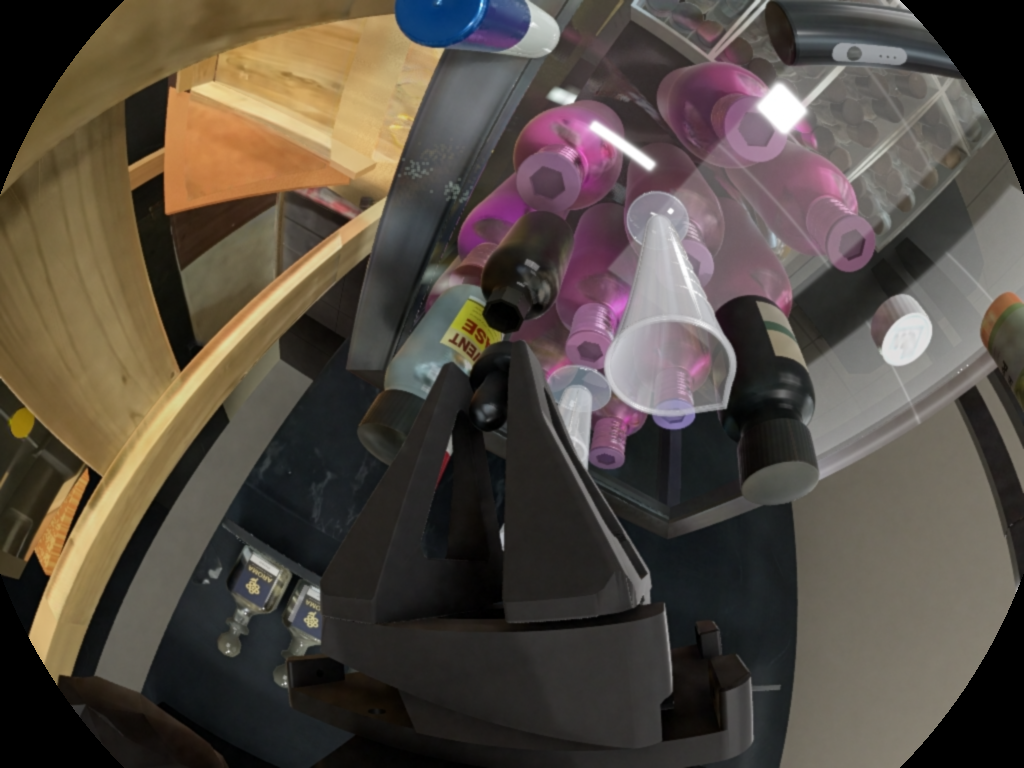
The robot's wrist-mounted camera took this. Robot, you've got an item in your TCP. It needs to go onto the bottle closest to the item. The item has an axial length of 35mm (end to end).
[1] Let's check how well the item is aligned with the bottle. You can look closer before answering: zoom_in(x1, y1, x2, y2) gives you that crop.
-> zoom_in(400, 280, 640, 520)
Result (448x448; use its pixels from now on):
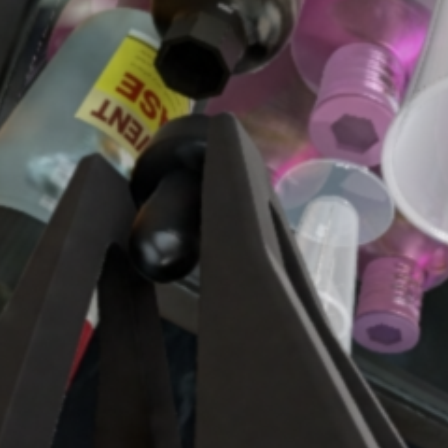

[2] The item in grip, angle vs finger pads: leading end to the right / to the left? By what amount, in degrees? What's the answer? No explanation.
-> Right, 1 degree

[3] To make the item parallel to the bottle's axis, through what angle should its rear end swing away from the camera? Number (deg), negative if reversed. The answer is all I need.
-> +21
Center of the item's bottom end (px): (201, 166)
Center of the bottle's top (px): (191, 68)
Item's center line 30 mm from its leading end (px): (165, 246)
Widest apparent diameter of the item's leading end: 116 px
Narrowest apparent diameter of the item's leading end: 103 px
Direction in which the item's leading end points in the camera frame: [0.17, -0.44, 0.88]
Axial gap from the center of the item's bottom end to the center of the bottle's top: 22.4 mm
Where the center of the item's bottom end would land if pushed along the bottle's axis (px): (231, 94)
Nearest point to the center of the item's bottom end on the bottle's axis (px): (155, 138)
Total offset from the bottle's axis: 10.1 mm
